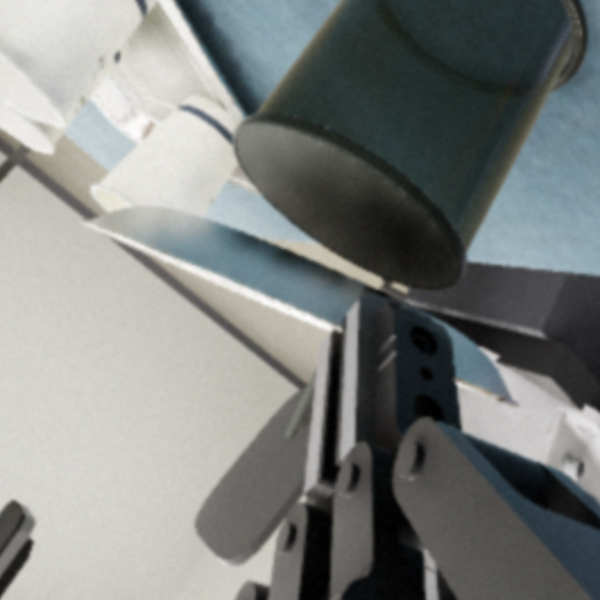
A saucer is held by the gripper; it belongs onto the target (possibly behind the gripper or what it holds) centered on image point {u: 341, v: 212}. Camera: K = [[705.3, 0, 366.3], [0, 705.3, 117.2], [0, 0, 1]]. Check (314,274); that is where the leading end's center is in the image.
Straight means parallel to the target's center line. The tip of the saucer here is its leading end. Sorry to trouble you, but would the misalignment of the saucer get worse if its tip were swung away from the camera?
No
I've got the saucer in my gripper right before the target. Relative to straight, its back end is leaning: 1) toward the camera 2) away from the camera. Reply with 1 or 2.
2
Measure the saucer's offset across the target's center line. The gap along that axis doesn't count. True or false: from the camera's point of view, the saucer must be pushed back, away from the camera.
False
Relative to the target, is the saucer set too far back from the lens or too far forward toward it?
Too far back from the lens, 8.6 mm.
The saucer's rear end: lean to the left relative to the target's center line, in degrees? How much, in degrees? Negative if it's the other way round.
-10.2
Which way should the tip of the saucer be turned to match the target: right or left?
Right
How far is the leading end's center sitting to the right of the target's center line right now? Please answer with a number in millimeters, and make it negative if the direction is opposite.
3.7
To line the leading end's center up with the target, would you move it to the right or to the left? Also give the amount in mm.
left, 3.7 mm
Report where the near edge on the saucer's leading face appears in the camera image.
(331,264)
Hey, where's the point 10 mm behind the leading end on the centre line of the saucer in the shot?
(301,304)
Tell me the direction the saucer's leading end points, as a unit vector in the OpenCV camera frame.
[0.38, -0.88, 0.29]
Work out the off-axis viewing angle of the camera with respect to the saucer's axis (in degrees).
86.1°
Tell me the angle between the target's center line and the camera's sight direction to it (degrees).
70.6°
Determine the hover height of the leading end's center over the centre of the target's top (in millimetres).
18.8 mm
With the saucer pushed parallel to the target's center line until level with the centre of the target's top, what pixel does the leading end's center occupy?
(345,226)
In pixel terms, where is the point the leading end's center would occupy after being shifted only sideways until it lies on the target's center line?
(308,261)
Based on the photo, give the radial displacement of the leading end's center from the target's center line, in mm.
9.4 mm
